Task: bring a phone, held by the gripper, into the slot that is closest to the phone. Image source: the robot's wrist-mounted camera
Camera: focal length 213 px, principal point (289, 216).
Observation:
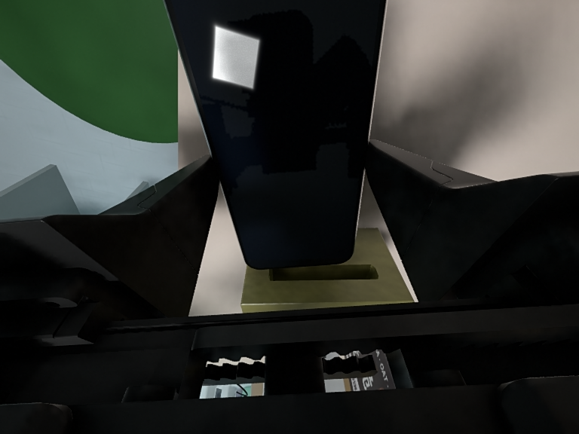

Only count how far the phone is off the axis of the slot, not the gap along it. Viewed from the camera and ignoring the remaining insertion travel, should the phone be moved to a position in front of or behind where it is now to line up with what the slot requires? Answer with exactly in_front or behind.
behind
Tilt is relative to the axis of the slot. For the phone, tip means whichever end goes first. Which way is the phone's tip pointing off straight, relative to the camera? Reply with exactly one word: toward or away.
toward
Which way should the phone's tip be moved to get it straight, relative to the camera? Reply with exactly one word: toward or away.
away
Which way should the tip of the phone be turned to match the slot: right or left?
Left
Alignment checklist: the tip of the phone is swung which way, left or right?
right
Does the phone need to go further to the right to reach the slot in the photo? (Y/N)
Y
